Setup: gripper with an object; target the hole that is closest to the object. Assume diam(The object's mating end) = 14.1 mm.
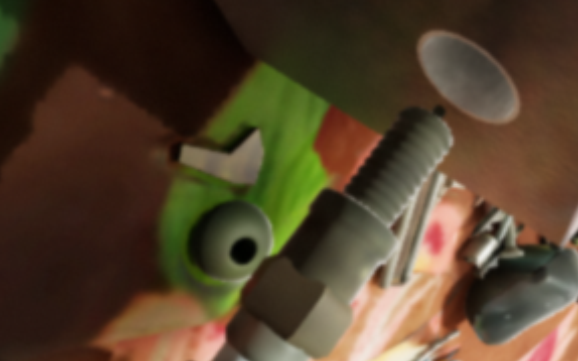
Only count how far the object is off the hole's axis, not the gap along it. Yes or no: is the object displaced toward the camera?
No

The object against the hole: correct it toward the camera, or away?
toward the camera

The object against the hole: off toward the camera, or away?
away

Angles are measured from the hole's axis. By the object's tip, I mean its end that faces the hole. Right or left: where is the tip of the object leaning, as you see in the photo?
left

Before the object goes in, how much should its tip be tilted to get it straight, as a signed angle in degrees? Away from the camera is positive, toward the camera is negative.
-3.0°

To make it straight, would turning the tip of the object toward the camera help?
Yes
